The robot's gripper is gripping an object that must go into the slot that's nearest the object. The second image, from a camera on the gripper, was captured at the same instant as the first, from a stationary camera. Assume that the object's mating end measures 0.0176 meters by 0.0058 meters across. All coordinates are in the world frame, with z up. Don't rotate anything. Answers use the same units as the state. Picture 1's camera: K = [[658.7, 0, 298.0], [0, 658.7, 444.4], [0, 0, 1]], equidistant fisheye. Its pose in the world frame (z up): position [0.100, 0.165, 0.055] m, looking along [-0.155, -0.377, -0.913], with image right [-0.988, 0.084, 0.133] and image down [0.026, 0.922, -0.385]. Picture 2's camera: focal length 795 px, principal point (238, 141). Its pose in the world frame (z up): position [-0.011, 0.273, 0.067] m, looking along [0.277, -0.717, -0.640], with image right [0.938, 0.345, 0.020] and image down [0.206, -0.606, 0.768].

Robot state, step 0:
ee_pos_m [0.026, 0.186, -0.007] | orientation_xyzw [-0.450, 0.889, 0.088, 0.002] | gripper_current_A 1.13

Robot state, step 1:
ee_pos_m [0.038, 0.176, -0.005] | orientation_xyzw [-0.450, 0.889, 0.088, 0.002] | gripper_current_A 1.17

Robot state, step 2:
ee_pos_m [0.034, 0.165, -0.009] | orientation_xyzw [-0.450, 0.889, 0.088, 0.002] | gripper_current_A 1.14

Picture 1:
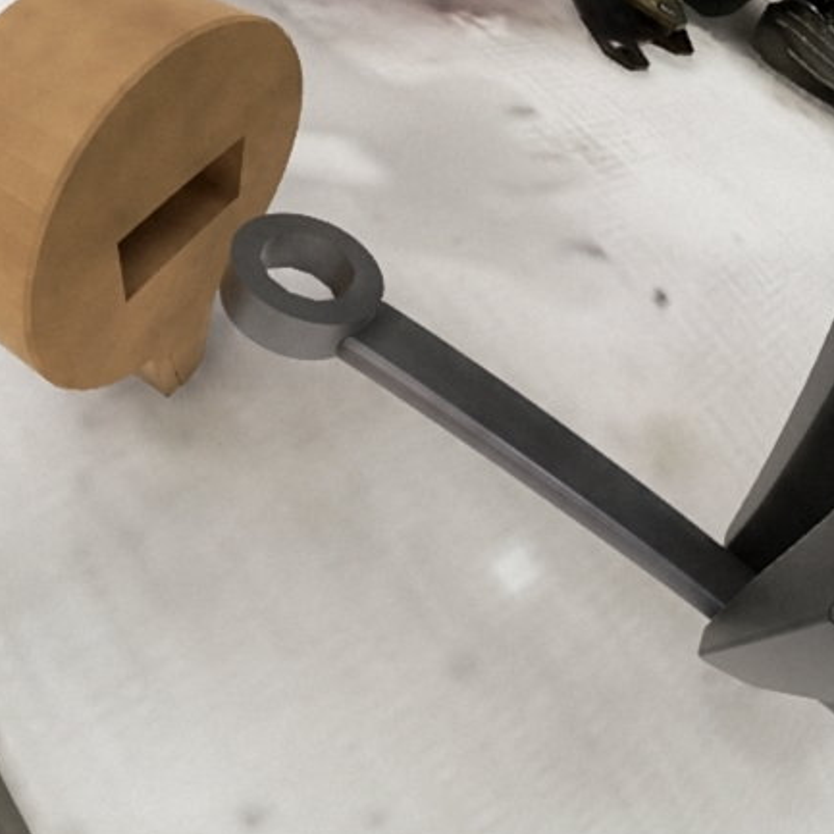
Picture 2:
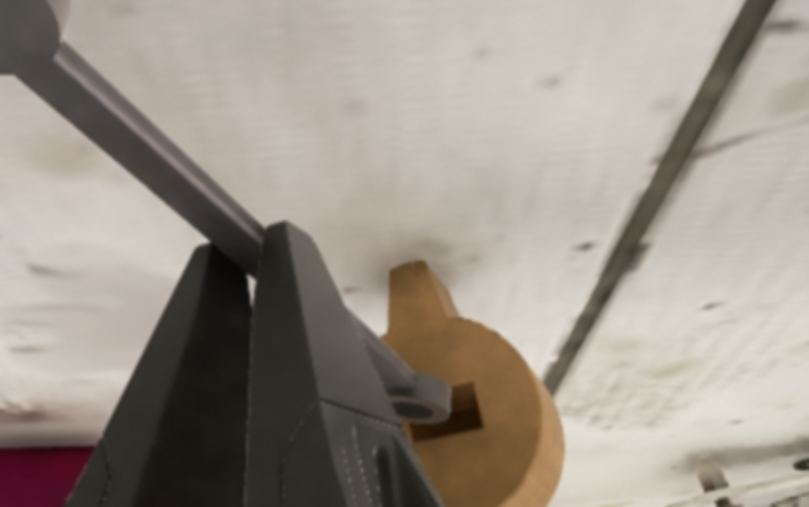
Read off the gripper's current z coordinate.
-0.009 m
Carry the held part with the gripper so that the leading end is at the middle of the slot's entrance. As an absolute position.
[0.040, 0.159, -0.011]
